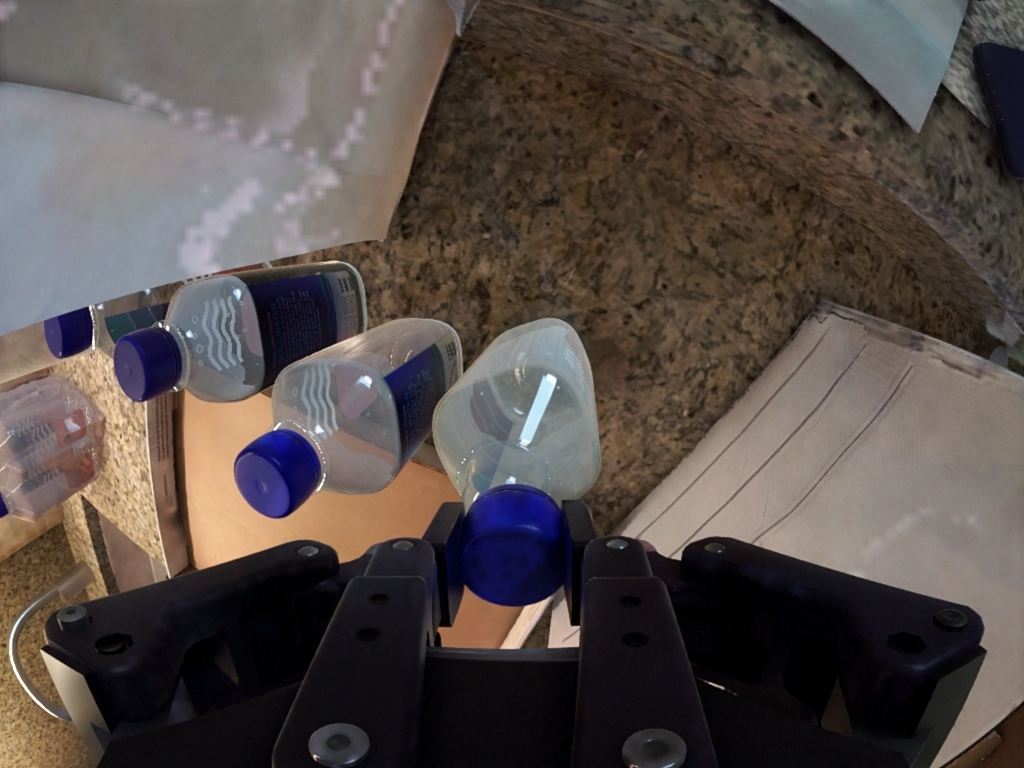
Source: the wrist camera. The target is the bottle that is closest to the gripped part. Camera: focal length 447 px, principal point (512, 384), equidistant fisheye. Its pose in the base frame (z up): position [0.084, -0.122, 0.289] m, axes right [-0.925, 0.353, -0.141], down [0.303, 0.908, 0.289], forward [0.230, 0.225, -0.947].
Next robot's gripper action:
Tilt the gripped part's tail end 7 degrees left, pivoting on its leading end. Move the gripped part 6.7 mm left and 2.4 mm away from the camera. Then slide it straight on.
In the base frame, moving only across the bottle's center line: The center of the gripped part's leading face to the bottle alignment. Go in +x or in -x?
+x
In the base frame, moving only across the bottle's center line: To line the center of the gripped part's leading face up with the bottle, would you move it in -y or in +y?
-y
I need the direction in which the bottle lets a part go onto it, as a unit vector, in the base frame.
[0.00, 0.00, -1.00]
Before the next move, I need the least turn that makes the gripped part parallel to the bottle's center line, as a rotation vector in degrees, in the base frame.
[3, 7, 0]
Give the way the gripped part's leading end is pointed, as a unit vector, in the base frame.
[0.11, -0.05, -0.99]
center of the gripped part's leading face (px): (514, 523)
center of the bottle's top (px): (493, 514)
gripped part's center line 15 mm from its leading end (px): (513, 555)
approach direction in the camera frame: [0.14, -0.29, 0.95]
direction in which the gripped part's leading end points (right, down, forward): [0.02, -0.30, 0.95]
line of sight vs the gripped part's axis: 35 degrees
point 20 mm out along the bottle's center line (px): (480, 554)
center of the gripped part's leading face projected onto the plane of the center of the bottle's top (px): (516, 514)
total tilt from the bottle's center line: 7 degrees
